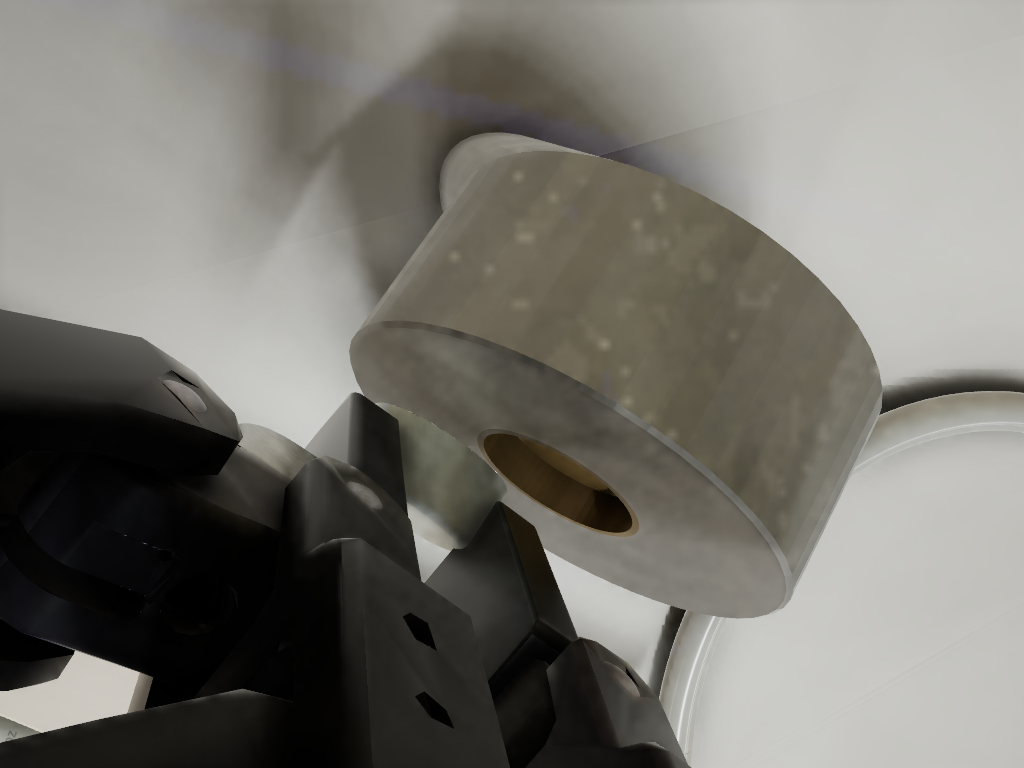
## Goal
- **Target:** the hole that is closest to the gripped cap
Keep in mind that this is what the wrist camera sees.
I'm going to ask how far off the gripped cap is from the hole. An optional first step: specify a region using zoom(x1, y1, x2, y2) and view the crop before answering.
zoom(170, 50, 700, 580)
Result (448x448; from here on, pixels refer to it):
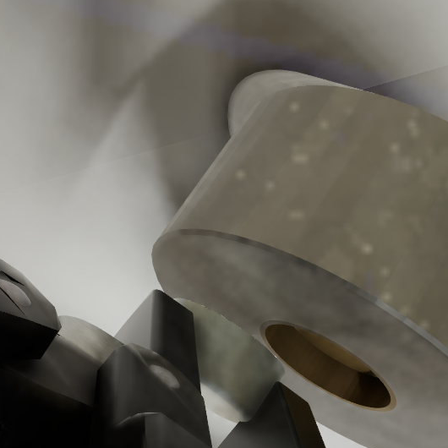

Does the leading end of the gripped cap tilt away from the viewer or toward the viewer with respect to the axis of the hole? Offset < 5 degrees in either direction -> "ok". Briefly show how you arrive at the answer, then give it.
Leading end at [228, 338]
10 mm back along its center line: [193, 389]
If it were straight, that would be at [194, 389]
The difference has a component of 0.8 px away from the viewer
At about 1.4 px/mm, that's 0.8 / 1.4 = 0.6 mm
Its tail end leans asin(0.6 / 10) = 3° that way, so its leading end points toward the viewer
Answer: ok

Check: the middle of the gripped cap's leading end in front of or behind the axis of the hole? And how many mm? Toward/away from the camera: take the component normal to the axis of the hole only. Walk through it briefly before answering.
Leading end at [228, 338], hole at [326, 367]
Gap along the axis ≈ 7.0 mm
Pushed straight in, it lands at [250, 303]
Its miss has a component of 13.6 px toward the viewer
Scale that way ≈ 1.86 px/mm
Offset = 13.6 / 1.86 = 7.3 mm
Answer: 7.3 mm in front

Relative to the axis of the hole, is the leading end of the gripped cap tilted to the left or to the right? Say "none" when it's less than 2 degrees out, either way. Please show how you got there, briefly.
Leading end at [228, 338]
10 mm back along its center line: [193, 389]
If it were straight, that would be at [194, 389]
The difference has a component of 0.8 px to the left
At about 6.31 px/mm, that's 0.8 / 6.31 = 0.1 mm
Its tail end leans asin(0.1 / 10) = 1° that way, so its leading end points to the right
Answer: none
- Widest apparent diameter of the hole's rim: 144 px
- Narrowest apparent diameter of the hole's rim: 44 px
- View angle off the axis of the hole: 72 degrees
